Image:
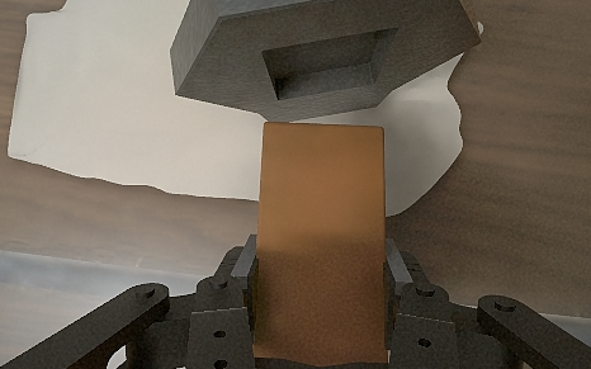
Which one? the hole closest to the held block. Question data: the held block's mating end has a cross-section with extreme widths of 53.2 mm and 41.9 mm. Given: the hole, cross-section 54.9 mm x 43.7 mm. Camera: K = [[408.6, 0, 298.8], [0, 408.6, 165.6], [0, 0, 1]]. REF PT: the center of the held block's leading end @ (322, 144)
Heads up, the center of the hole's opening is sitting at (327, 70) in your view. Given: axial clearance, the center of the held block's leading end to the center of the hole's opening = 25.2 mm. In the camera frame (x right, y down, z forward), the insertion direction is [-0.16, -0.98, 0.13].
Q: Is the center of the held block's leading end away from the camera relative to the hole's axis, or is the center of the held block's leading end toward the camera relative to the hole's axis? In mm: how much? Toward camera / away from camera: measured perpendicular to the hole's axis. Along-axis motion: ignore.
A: away, 13.8 mm

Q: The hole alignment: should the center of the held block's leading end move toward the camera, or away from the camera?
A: toward

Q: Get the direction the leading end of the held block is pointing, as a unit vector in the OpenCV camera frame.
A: [0.06, -0.97, 0.24]

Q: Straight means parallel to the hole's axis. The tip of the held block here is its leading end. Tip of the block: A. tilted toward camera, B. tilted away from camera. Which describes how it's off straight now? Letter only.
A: B

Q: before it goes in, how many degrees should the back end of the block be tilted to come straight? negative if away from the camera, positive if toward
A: -7°

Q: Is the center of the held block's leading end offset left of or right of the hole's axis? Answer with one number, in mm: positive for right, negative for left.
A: -6.9

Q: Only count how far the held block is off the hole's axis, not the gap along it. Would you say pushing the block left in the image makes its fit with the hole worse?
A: Yes

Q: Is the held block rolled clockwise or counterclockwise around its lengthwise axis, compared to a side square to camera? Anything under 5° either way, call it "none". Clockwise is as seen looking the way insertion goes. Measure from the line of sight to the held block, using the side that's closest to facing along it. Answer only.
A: none

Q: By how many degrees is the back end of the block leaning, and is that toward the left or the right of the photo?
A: 12°, toward the left.

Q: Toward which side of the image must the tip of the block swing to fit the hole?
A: Left

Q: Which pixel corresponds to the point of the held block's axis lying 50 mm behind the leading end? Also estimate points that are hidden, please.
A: (316, 271)

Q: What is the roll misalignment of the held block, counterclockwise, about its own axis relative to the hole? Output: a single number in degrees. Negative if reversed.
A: 0

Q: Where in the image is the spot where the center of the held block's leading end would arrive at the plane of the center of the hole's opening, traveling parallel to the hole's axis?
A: (312, 85)

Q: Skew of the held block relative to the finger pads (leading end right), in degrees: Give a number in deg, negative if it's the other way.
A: 2

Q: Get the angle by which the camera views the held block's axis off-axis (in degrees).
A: 73°
